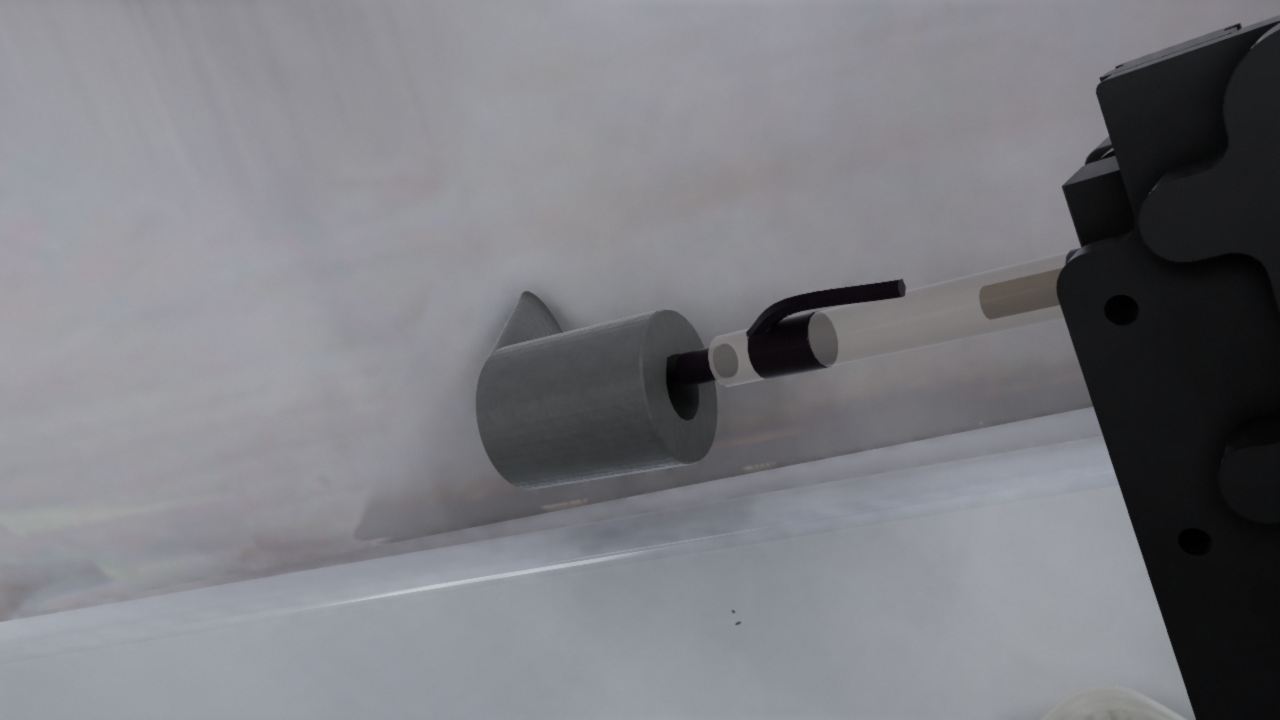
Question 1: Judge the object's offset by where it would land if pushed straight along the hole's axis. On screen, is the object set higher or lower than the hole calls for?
higher
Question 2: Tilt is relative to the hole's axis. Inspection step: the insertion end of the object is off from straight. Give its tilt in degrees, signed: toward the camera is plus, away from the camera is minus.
-10.9°
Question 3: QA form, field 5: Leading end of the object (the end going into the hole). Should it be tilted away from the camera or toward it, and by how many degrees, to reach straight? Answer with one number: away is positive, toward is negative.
-10.9°
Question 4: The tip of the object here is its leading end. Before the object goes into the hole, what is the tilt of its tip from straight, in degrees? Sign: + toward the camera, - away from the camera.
-10.9°
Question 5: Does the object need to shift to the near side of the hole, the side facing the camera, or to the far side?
far
